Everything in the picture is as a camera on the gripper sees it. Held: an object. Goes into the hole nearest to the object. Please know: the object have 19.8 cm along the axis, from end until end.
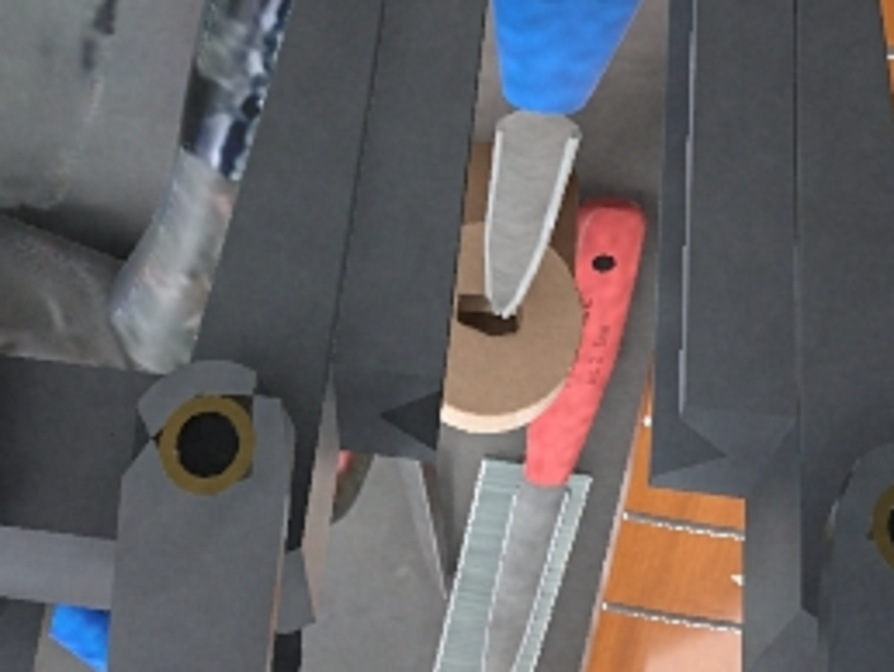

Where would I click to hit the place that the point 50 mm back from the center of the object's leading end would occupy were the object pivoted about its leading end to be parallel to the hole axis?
[514, 251]
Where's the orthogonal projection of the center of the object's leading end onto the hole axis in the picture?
[489, 311]
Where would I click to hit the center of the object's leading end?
[501, 312]
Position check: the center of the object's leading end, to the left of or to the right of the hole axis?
right
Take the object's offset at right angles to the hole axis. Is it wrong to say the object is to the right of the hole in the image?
No
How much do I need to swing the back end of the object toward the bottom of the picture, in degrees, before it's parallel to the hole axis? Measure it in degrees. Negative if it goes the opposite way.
3.1
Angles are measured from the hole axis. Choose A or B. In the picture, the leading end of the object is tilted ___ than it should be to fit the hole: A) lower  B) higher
A
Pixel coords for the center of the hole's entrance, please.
[489, 316]
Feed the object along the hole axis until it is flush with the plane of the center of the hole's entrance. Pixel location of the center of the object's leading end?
[500, 317]
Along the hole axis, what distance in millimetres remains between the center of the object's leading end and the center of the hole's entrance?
Hard to tell when looking along the axis: roughly 0 to 10 mm. A side view would settle it.
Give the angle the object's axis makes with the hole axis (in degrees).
3.1 degrees
